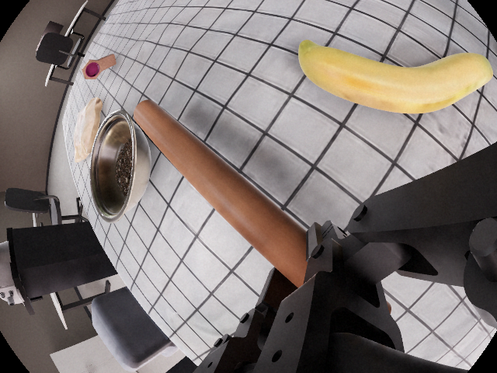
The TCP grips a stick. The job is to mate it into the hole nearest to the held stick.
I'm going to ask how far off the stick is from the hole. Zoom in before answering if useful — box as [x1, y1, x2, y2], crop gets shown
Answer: [60, 0, 210, 150]
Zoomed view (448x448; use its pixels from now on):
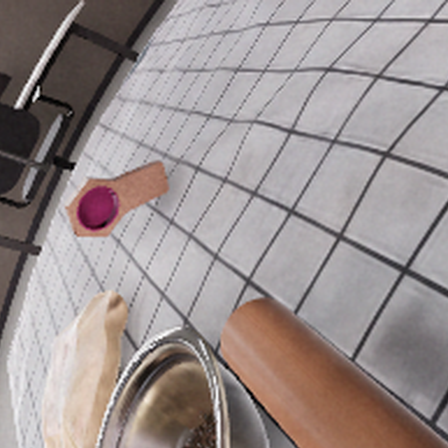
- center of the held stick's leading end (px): [256, 334]
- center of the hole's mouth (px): [98, 208]
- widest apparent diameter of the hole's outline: 44 px
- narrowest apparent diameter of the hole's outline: 36 px
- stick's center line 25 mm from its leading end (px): [287, 365]
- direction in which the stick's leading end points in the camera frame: [-0.71, -0.61, 0.36]
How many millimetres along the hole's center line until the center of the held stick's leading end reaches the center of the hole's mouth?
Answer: Hard to tell when looking along the axis: roughly 242 to 288 mm. A side view would help.
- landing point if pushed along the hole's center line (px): [102, 217]
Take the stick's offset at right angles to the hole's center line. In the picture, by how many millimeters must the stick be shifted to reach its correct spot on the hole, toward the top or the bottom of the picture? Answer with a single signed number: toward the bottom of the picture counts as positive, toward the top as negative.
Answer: -7.2 mm
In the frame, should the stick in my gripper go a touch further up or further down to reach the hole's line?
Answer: up
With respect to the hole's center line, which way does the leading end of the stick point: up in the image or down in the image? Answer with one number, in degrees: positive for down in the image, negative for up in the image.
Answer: -1
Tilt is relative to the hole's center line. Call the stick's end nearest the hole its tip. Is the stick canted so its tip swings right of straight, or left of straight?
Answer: Right
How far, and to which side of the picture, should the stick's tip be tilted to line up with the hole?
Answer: 4° to the left
